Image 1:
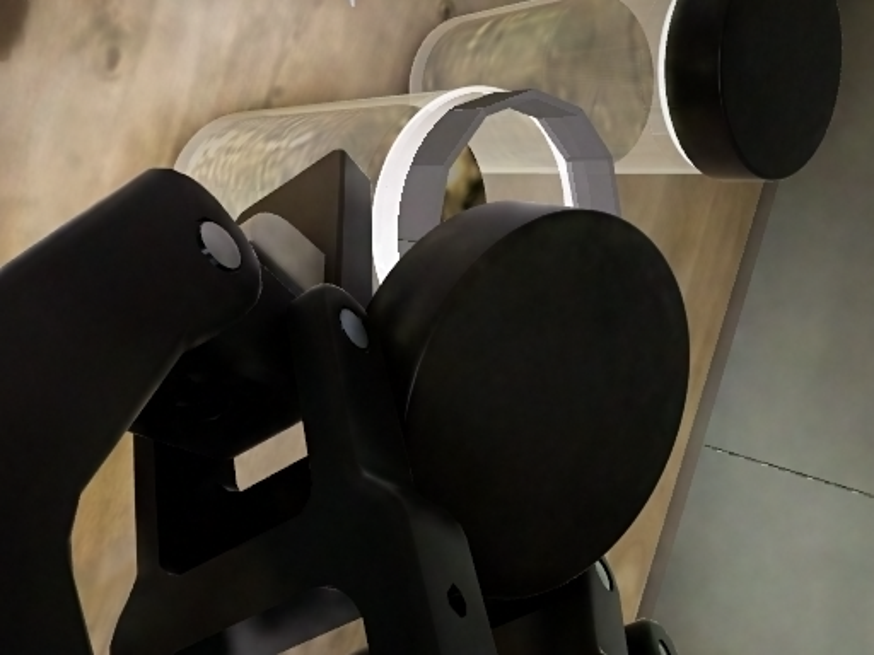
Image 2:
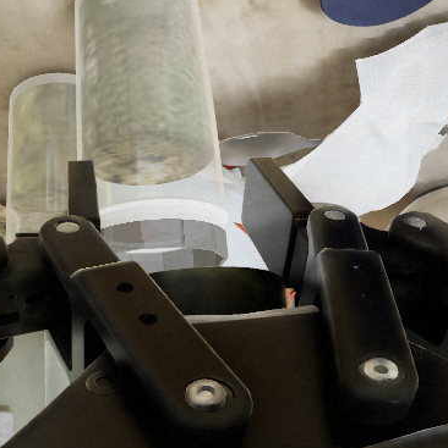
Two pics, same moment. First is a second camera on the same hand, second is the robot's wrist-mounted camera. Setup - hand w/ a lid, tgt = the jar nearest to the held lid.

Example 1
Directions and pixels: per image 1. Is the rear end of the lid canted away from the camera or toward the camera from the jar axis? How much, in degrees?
1 degree toward
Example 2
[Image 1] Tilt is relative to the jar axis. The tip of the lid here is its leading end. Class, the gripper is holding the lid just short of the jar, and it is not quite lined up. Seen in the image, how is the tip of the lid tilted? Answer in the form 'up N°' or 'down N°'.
up 3°
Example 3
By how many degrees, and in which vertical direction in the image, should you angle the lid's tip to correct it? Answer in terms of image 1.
3° down
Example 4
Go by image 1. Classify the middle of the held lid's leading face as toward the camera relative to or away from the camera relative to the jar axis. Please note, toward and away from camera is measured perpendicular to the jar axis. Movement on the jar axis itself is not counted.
toward
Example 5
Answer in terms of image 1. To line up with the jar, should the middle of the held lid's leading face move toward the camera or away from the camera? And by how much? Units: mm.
17.4 mm away
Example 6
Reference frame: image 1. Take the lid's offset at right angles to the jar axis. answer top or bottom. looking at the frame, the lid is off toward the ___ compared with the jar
bottom
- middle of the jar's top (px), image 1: [536, 230]
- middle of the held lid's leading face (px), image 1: [498, 384]
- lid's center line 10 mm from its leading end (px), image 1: [548, 404]
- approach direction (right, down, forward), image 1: [-0.62, -0.15, 0.77]
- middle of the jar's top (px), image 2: [155, 266]
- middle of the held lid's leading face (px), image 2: [184, 296]
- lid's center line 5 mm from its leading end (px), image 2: [186, 315]
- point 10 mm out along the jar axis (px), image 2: [157, 298]
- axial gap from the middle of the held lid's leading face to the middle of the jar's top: 15.4 mm
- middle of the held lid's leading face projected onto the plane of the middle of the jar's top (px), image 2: [179, 238]
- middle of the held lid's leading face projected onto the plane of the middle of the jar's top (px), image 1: [429, 364]
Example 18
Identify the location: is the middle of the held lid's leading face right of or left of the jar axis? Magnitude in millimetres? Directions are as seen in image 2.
7.6 mm right
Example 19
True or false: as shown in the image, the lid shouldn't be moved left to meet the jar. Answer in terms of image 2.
False
